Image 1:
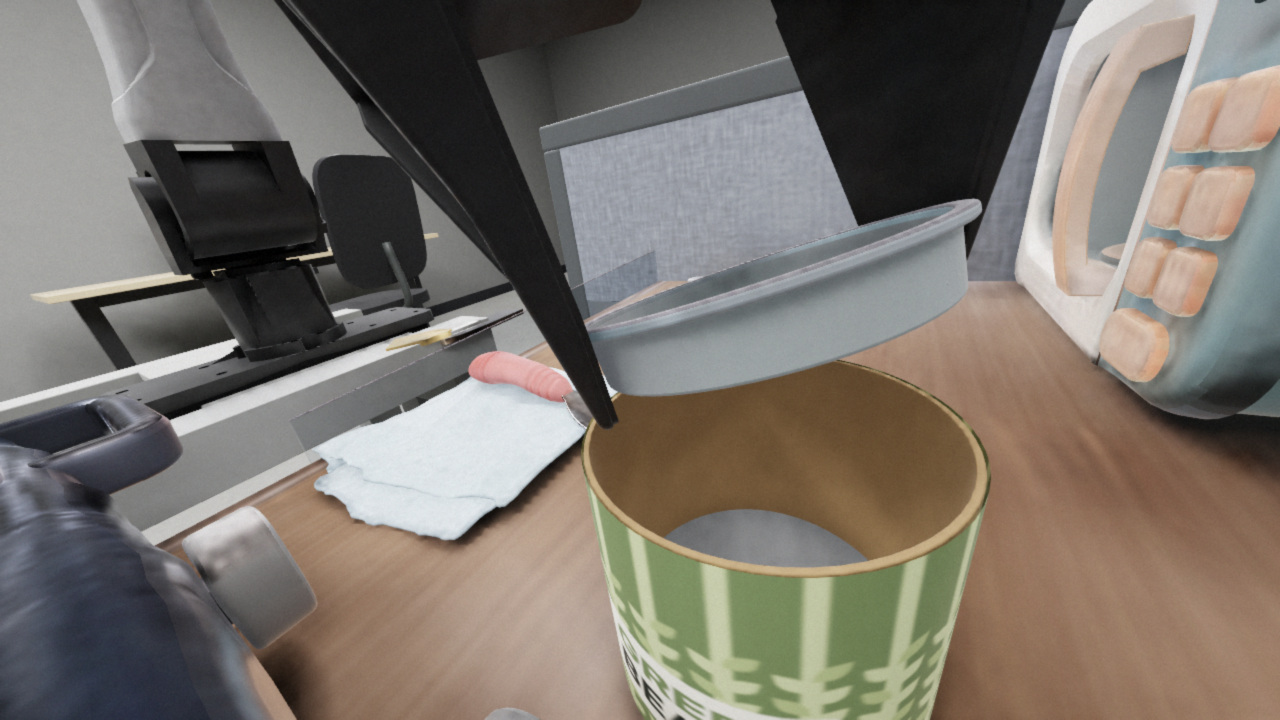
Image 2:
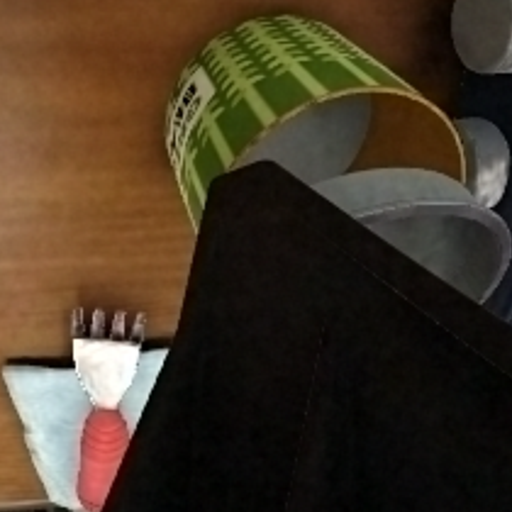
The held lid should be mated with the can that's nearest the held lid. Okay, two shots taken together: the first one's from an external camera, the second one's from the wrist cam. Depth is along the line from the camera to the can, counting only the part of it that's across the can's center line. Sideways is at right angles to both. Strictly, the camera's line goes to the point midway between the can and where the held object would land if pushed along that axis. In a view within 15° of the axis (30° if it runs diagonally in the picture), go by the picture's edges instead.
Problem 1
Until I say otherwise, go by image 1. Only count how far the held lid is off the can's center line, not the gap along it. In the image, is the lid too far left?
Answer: No
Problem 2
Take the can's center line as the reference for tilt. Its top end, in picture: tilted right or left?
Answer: left
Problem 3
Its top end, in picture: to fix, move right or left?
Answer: right
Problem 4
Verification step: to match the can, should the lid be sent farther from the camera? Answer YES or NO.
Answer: NO
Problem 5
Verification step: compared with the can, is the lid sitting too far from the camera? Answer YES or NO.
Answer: YES
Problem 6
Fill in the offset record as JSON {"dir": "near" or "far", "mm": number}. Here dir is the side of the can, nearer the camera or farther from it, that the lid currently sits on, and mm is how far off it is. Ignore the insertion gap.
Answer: {"dir": "far", "mm": 8.0}
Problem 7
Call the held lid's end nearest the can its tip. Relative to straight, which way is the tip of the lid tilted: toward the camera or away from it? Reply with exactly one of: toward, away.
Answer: toward
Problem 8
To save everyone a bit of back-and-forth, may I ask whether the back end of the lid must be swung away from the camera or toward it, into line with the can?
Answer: Toward
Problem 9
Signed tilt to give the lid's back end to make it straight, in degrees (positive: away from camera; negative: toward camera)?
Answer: -8°
